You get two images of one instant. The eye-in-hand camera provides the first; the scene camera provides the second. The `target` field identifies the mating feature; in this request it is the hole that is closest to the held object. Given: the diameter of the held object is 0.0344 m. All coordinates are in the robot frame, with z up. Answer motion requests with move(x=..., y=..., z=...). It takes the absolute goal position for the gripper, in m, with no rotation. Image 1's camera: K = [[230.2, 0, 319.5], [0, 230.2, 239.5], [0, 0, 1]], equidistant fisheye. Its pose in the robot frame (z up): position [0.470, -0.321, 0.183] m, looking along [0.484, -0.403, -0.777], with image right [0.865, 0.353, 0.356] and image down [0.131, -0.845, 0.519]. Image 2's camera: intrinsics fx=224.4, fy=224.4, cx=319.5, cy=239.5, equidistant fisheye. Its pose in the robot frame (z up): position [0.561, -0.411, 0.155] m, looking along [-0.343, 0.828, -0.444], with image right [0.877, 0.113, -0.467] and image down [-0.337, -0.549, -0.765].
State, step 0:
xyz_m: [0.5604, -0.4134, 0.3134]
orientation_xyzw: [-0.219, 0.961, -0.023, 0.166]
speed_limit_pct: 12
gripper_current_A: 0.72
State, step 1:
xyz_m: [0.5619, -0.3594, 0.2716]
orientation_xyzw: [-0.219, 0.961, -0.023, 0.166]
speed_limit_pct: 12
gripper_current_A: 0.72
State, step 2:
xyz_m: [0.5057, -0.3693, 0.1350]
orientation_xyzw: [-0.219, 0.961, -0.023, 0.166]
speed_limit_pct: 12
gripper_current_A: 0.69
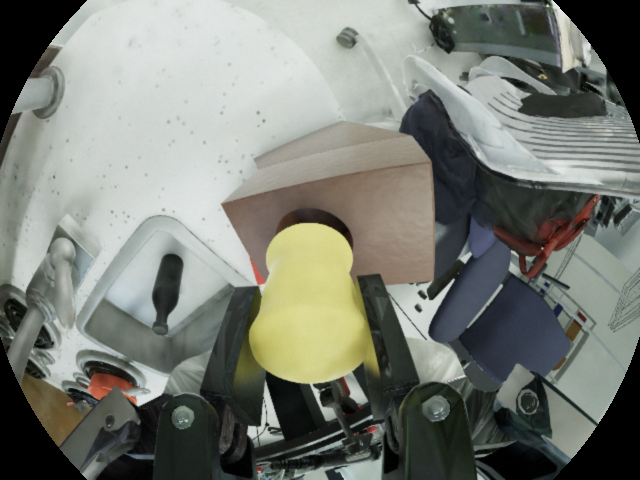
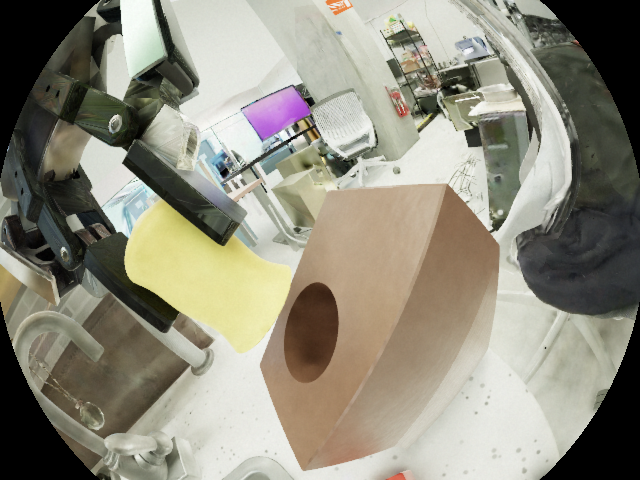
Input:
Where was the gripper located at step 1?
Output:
[0.5619, -0.3594, 0.2716]

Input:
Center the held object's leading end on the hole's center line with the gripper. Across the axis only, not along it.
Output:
move(x=0.5057, y=-0.3743, z=0.1334)
